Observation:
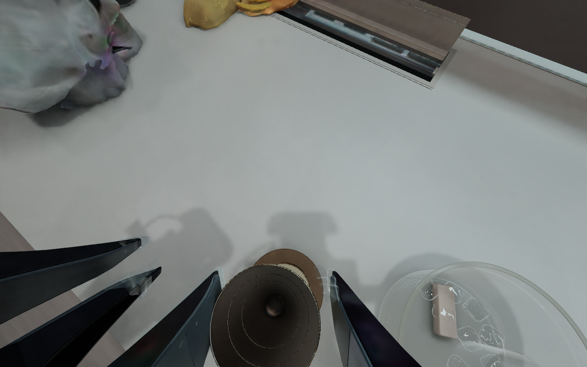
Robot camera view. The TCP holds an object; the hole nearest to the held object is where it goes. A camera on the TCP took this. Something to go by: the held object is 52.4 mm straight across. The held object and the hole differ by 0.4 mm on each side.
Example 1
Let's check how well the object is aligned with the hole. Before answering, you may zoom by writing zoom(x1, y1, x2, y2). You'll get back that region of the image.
zoom(230, 230, 340, 340)
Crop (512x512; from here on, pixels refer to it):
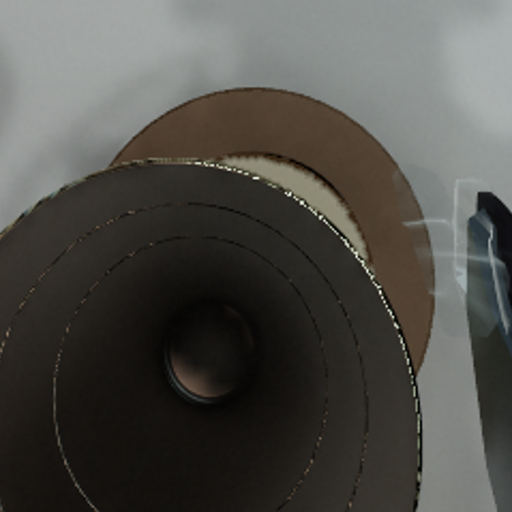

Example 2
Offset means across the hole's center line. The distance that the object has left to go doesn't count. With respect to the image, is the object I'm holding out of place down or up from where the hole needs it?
down

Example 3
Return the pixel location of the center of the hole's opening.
(251, 277)

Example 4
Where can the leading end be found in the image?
(244, 293)

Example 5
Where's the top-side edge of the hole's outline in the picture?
(253, 151)

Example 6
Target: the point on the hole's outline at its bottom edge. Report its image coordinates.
(249, 415)

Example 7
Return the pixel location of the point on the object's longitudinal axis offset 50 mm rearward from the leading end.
(226, 324)

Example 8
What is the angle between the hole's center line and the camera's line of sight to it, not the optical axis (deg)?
5°

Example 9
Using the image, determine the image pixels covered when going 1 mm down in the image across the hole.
5.0

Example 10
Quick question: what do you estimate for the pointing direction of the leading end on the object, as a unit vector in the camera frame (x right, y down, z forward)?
[0.01, 0.37, 0.93]

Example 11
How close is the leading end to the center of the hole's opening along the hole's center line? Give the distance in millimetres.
Hard to tell from nearly end-on: probably 9 to 35 mm. A look from the side would help.

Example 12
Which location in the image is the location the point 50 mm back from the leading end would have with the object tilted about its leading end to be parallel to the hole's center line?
(223, 325)

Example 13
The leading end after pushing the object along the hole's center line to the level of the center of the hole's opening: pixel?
(252, 281)

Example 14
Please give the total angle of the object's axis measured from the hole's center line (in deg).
1°
